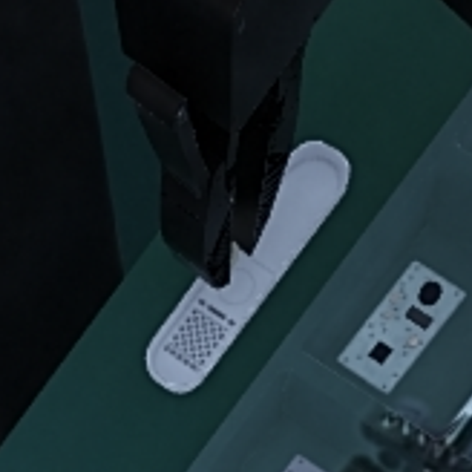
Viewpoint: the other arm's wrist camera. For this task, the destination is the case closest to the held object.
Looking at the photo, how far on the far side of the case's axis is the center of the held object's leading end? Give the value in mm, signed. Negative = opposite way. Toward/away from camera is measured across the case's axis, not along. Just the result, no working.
6
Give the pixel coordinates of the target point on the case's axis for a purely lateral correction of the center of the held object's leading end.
(245, 265)
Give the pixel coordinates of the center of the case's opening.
(245, 266)
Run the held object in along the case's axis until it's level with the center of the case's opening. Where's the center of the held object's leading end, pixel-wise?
(222, 257)
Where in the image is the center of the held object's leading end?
(222, 256)
